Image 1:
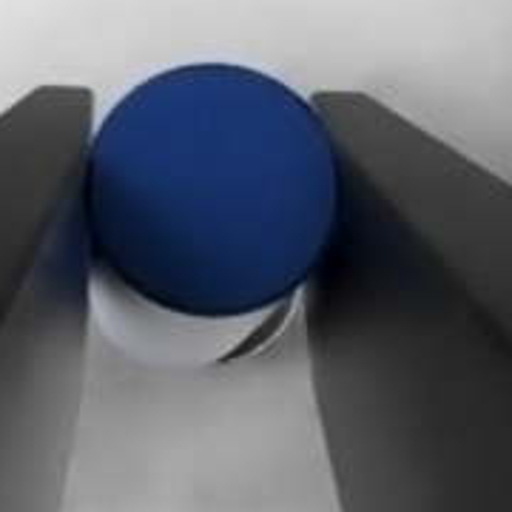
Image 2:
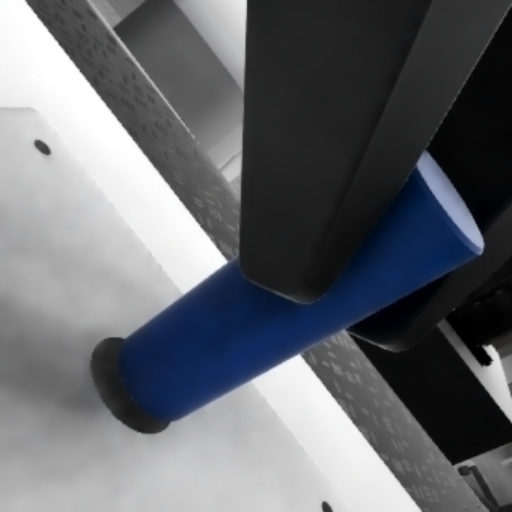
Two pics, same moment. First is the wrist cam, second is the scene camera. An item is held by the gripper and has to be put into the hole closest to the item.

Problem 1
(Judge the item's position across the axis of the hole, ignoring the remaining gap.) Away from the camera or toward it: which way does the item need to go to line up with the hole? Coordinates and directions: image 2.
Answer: toward
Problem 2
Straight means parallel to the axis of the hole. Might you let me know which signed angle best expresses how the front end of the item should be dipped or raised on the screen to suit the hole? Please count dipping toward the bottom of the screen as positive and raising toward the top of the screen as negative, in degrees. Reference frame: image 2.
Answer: +2°
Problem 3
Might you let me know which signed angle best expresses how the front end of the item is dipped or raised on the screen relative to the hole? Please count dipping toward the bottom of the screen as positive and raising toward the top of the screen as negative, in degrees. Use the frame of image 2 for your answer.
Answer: -2°
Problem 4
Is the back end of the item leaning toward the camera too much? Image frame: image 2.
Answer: Yes
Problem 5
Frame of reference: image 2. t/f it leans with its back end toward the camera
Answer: true
